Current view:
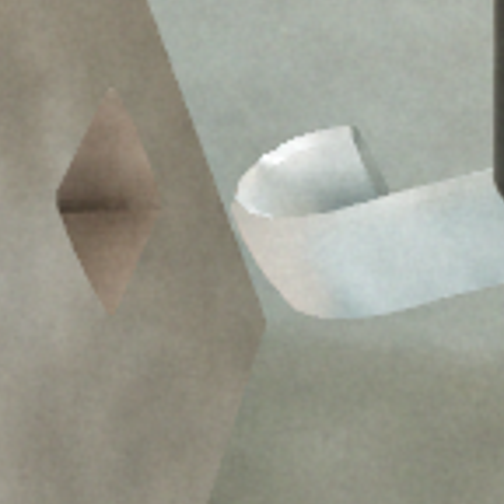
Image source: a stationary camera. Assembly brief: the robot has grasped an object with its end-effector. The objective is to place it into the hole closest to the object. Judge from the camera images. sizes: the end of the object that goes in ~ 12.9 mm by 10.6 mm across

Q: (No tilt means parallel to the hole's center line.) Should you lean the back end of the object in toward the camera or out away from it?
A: away
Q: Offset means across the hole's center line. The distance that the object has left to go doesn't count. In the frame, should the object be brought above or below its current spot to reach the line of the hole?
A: Above
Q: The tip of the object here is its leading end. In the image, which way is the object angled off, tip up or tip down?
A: Tip down
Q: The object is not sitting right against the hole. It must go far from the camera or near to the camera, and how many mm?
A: Near to the camera, by 3 mm.
